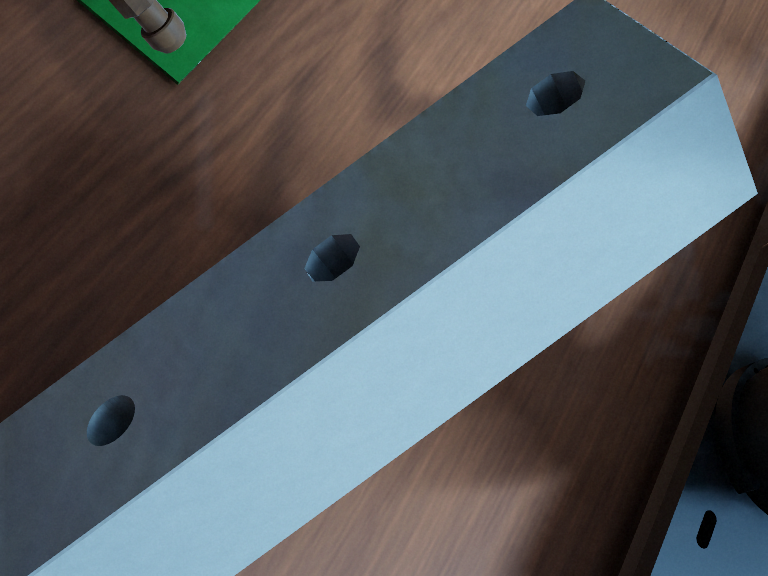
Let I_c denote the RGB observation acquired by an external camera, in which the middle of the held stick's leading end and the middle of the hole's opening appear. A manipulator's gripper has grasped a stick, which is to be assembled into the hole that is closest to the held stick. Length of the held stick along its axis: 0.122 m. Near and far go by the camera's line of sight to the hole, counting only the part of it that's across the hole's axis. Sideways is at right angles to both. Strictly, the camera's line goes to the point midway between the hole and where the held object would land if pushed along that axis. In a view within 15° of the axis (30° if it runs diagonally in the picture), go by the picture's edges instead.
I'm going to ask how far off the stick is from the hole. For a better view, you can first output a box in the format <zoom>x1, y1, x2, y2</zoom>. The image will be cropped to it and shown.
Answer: <zoom>10, 0, 430, 420</zoom>
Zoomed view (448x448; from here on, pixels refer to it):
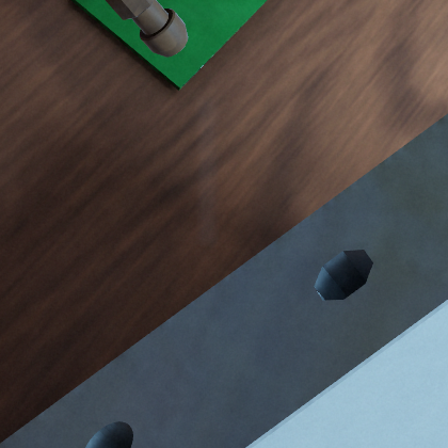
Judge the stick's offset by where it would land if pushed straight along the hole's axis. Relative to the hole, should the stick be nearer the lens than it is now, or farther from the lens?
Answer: Nearer
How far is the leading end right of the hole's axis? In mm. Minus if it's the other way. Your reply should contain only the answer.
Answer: 1.9
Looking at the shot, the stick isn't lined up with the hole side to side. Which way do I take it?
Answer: Left
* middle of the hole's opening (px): (343, 274)
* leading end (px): (176, 46)
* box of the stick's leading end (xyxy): [160, 32, 191, 60]
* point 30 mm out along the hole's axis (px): (273, 185)
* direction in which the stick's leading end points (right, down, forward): [0.48, 0.55, 0.69]
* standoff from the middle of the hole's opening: 66.1 mm
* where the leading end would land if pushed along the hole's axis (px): (346, 264)
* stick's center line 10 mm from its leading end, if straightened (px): (144, 5)
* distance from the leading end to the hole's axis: 3.0 mm
